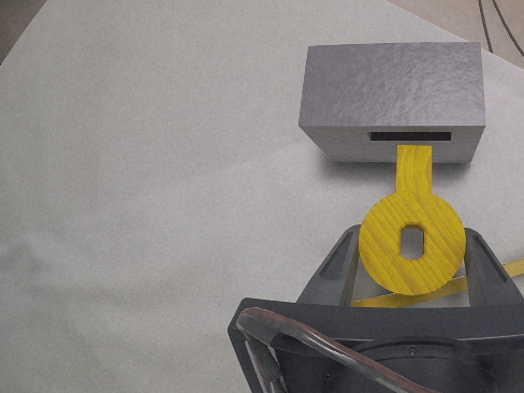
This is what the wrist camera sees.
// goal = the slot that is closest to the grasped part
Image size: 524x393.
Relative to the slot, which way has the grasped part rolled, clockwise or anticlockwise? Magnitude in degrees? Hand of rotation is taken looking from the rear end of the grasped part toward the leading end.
3° clockwise
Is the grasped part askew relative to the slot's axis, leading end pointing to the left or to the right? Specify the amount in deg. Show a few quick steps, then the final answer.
Leading end at (414, 149)
50 mm back along its center line: (411, 243)
If it were straight, that would be at (412, 244)
The difference has a component of 0.5 px to the left
At about 2.0 px/mm, that's 0.5 / 2.0 = 0.2 mm
Its rear end leans asin(0.2 / 50) = 0° that way
Answer: 0°
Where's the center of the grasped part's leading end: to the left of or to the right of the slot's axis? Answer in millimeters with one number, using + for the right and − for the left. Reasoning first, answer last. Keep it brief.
Leading end at (414, 149), slot at (409, 136)
Gap along the axis ≈ 7.3 mm
Pushed straight in, it lands at (414, 136)
Its miss has a component of 4.9 px to the right
Scale that way ≈ 1.86 px/mm
Offset = 4.9 / 1.86 = 2.6 mm
Answer: +2.6
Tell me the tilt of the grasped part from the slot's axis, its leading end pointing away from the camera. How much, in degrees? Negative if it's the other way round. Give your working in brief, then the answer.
If it were straight, the grasped part would be seen about 74° from end-on
It's seen about 69° from end-on
Its rear end leans 74 - 69 = 5° nearer to the camera, so its leading end points further from the camera
Answer: +5
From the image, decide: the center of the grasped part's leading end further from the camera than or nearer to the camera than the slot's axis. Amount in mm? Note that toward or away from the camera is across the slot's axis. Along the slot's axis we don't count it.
0.8 mm further
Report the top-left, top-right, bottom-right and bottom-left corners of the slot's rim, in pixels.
(366, 131), (452, 131), (450, 140), (370, 140)
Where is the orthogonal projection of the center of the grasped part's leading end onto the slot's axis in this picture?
(409, 149)
